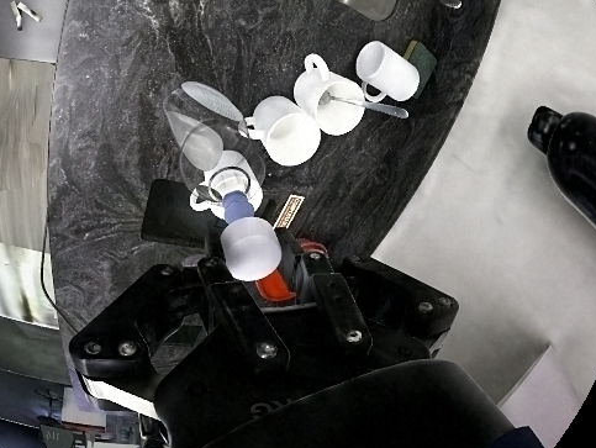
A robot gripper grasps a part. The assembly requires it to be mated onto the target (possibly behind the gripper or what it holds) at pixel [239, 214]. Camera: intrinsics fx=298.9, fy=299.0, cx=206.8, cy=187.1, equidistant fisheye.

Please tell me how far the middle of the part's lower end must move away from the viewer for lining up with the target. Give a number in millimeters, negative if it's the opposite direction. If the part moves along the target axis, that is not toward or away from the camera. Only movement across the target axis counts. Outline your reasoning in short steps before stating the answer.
Leading end at (247, 240), target at (239, 214)
Gap along the axis ≈ 28.0 mm
Pushed straight on, it lands at (237, 210)
Its miss has a component of 4.7 px toward the viewer
Scale that way ≈ 1.18 px/mm
Offset = 4.7 / 1.18 = 4.0 mm
Answer: 4.0
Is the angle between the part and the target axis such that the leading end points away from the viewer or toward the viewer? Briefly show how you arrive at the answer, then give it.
Leading end at (247, 240)
10 mm back along its center line: (250, 251)
If it were straight, that would be at (251, 252)
The difference has a component of 1.5 px toward the viewer
At about 1.21 px/mm, that's 1.5 / 1.21 = 1.2 mm
Its rear end leans asin(1.2 / 10) = 7° that way, so its leading end points away from the viewer
Answer: Away
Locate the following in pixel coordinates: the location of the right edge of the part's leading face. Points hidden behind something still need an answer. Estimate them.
(274, 231)
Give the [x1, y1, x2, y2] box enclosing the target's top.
[223, 201, 254, 226]
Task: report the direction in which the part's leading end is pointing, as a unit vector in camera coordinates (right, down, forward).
[-0.08, -0.46, 0.89]
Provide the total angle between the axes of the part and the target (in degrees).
7°
